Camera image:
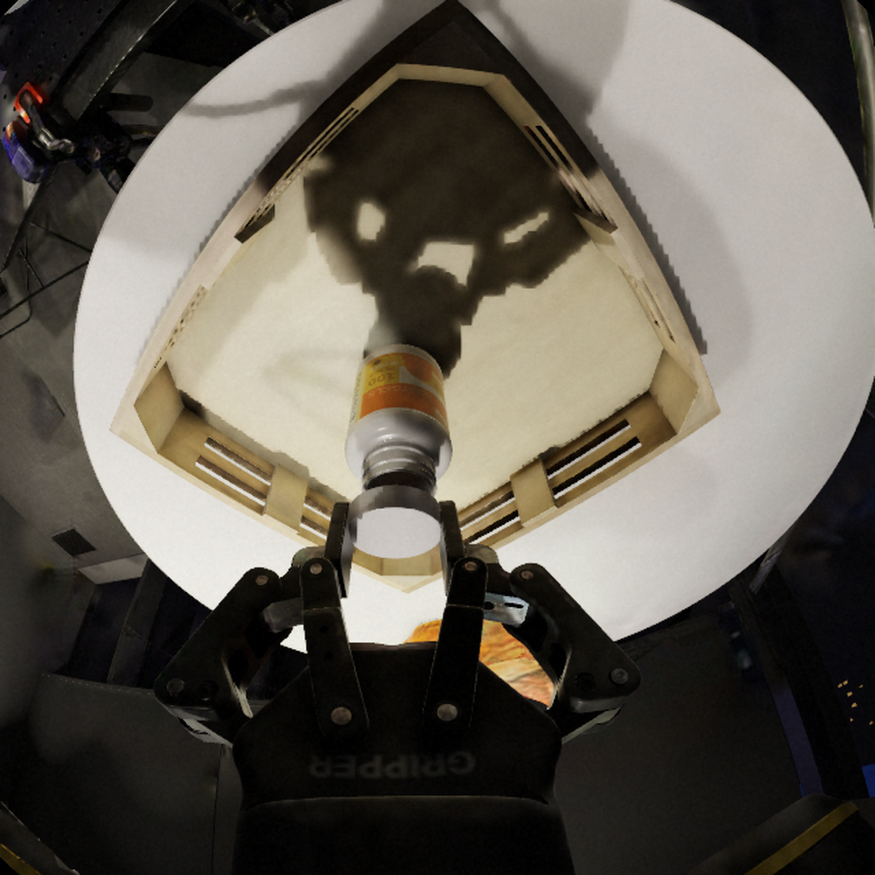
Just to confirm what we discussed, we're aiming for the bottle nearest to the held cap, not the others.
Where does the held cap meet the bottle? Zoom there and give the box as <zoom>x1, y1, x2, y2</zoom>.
<zoom>330, 410, 480, 560</zoom>
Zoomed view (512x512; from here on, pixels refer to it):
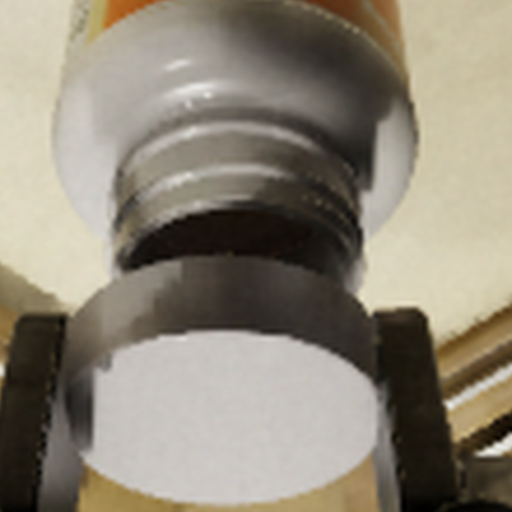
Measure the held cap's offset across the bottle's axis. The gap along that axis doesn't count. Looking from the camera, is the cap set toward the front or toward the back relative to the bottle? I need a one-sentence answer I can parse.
It is set toward the front.
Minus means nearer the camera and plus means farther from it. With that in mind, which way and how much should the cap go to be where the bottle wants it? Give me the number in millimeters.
+8.0 mm
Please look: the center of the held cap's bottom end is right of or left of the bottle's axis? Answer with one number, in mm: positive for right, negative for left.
-1.6
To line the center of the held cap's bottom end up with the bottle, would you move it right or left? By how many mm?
right, 1.6 mm
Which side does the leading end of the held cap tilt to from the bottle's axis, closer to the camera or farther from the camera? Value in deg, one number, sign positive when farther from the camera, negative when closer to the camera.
-3
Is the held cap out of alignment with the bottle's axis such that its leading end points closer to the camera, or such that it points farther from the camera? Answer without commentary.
closer
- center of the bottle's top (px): (234, 287)
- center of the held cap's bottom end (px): (222, 354)
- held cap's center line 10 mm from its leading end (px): (223, 420)
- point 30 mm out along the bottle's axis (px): (235, 464)
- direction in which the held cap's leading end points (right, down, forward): [-0.07, -0.70, 0.71]
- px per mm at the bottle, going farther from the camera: 4.6
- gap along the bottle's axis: 18.4 mm
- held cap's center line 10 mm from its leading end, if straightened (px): (222, 418)
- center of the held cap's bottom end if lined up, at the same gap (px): (235, 391)
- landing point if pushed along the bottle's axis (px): (223, 248)
